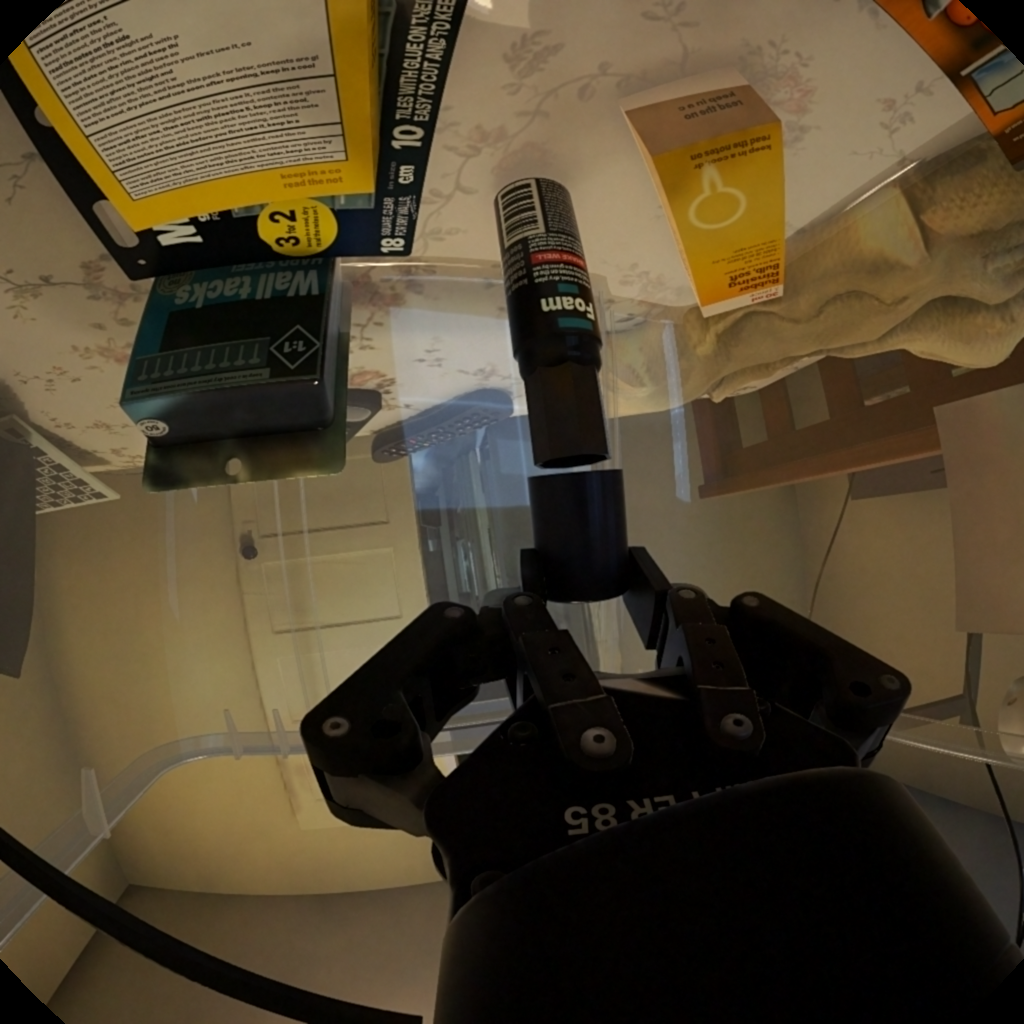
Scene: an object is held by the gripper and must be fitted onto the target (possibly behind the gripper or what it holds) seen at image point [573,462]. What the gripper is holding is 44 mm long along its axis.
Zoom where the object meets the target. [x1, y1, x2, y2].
[430, 390, 680, 640]
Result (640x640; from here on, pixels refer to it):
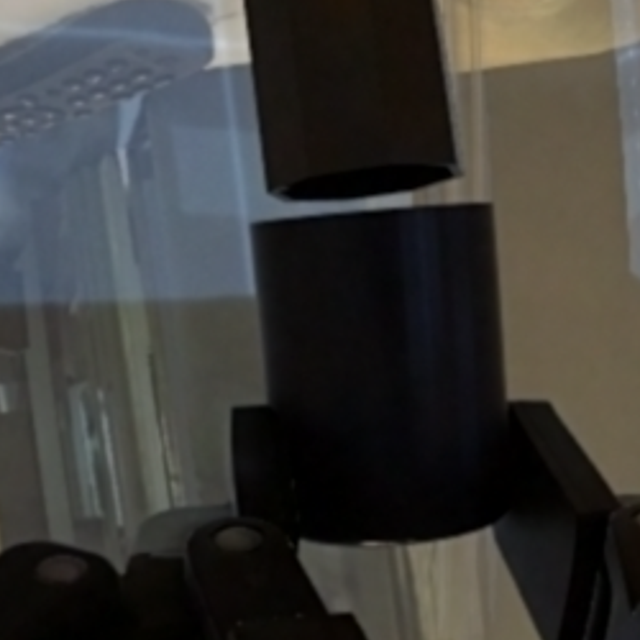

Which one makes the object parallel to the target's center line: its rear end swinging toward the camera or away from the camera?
Toward

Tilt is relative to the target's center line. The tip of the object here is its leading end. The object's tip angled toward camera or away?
toward

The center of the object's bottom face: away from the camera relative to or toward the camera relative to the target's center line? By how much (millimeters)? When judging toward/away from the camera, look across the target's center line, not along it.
Can't tell exactly from this view: somewhere between 8.0 mm toward and 2.0 mm away. I'd look again from closer, or from another side.

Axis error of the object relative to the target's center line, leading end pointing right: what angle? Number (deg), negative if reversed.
2

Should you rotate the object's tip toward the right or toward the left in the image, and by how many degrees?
Toward the left, 2°
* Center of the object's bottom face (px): (371, 212)
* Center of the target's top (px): (367, 184)
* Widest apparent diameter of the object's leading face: 246 px
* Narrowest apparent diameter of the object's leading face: 6 px
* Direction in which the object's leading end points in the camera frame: [-0.09, -1.00, -0.05]
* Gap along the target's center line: 4.2 mm
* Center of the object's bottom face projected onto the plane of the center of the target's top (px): (367, 183)
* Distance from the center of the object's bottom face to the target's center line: 0.9 mm
